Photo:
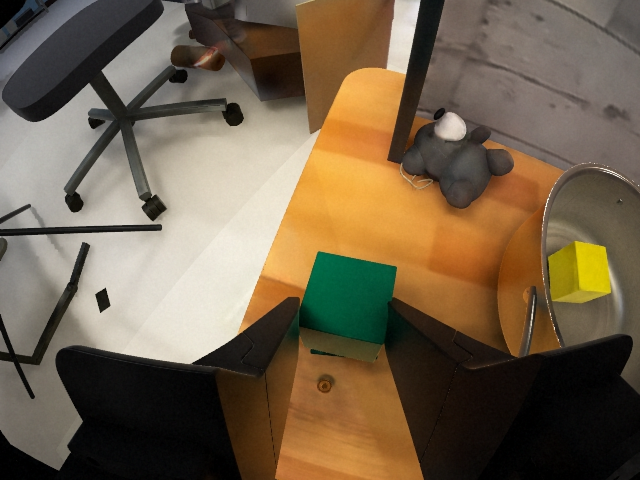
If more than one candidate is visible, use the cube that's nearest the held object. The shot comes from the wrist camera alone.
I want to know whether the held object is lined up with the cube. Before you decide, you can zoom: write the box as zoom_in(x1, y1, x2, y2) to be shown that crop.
zoom_in(280, 260, 410, 390)
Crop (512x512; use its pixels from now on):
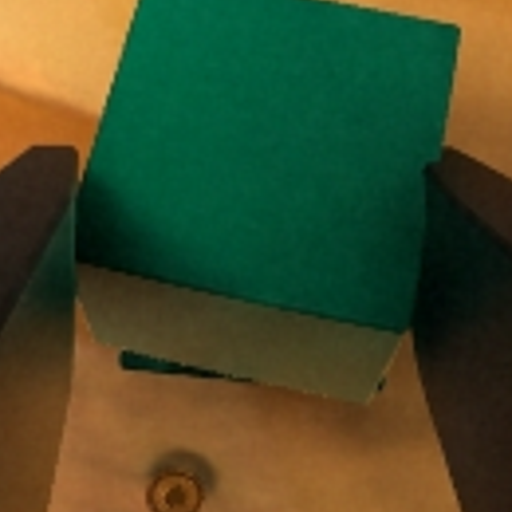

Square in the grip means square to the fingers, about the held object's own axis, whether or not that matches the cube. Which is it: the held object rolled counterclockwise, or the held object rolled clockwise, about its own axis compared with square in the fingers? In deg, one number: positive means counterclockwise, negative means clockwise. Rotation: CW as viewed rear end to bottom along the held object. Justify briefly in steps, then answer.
Across its bottom, its midline runs from (128, 217) to (396, 275)
Square in the fingers, that would run from (123, 250) to (398, 241)
So it's rolled about 15° clockwise
Answer: -15

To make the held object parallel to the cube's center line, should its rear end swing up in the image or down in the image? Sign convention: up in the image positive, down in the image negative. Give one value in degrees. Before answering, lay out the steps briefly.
Bottom at (261, 247)
20 mm back along its center line: (267, 176)
If it were straight, that would be at (269, 223)
The difference has a component of 47.8 px up in the image
At about 10.82 px/mm, that's 47.8 / 10.82 = 4.4 mm
Its rear end leans asin(4.4 / 20) = 13° that way, so its bottom points down in the image
Answer: -13

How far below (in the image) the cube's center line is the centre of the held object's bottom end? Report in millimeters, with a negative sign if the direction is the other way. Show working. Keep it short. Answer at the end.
Bottom at (261, 247), cube at (264, 251)
Gap along the axis ≈ 5.3 mm
Pushed straight on, it lands at (259, 252)
Its miss has a component of 1.1 px down in the image
Scale that way ≈ 8.93 px/mm
Offset = 1.1 / 8.93 = 0.1 mm
Answer: 0.1

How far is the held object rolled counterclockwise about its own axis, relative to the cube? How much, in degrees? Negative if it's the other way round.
-8

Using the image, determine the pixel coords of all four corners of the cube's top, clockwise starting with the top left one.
(147, 109), (405, 133), (384, 394), (115, 368)

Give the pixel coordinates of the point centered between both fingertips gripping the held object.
(217, 203)

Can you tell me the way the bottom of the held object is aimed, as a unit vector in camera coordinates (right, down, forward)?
[0.05, 0.56, 0.83]

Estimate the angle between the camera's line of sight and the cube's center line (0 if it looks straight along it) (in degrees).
6°

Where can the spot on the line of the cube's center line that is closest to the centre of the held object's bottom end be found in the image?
(266, 246)

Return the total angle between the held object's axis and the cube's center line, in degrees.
13°
